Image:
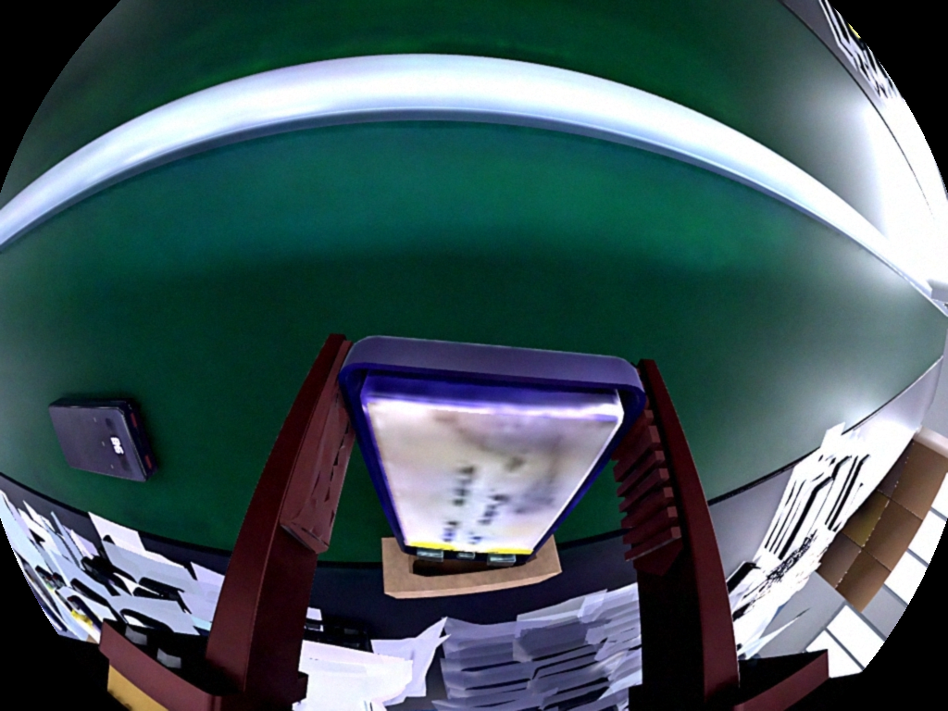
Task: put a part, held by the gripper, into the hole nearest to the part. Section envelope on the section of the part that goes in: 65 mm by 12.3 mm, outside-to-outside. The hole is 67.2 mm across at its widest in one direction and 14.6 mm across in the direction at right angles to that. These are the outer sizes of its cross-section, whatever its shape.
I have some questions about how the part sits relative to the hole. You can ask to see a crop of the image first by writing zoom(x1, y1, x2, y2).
zoom(330, 370, 650, 690)
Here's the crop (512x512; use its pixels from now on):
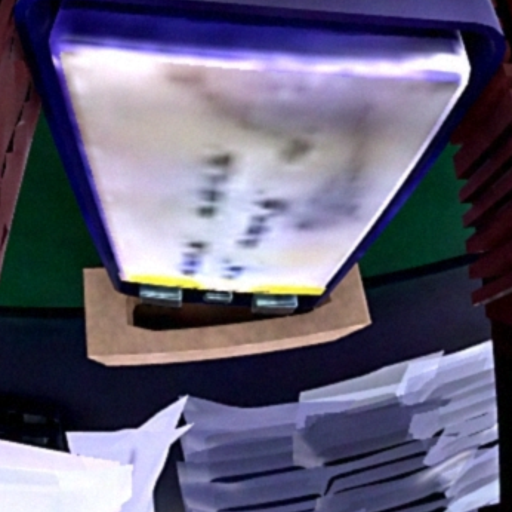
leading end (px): [217, 295]
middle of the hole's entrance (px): [229, 303]
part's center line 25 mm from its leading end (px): [221, 274]
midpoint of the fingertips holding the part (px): [260, 16]
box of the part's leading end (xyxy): [125, 270, 306, 315]
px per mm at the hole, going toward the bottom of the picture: 2.9

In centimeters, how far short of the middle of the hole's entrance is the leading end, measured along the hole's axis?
Can't tell exactly when looking along the axis: roughly 0 to 0.8 cm. A side view would help.
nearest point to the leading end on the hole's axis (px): [229, 303]
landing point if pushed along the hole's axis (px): [217, 295]

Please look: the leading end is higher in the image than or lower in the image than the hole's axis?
higher

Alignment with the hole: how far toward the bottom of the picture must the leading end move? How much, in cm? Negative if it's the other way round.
0.3

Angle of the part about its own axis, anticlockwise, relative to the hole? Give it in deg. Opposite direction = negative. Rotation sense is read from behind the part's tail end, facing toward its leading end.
-11

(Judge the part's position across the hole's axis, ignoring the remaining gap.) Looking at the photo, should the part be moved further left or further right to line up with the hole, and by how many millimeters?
Further right, 4 mm

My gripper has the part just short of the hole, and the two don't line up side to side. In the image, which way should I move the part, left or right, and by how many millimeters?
Right, 4 mm

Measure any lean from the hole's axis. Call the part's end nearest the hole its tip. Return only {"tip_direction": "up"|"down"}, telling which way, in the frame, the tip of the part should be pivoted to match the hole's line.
{"tip_direction": "up"}

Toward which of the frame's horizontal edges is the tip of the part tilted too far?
Toward the bottom edge
